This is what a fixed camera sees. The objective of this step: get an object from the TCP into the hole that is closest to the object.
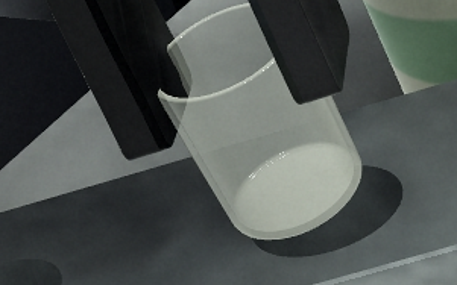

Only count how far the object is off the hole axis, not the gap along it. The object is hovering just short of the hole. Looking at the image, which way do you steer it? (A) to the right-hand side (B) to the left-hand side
A
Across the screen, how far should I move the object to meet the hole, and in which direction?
3 mm to the right
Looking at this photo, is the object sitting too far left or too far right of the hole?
It's sitting too far left.
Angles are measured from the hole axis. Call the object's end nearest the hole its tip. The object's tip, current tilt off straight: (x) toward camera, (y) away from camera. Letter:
y
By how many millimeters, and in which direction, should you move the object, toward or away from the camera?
5 mm toward the camera
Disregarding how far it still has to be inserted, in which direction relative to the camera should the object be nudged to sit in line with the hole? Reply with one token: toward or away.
toward
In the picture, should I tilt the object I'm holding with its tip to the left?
Yes
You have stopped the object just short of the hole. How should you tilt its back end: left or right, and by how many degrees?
Right, 7°
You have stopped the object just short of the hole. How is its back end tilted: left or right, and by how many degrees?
Left, 7°
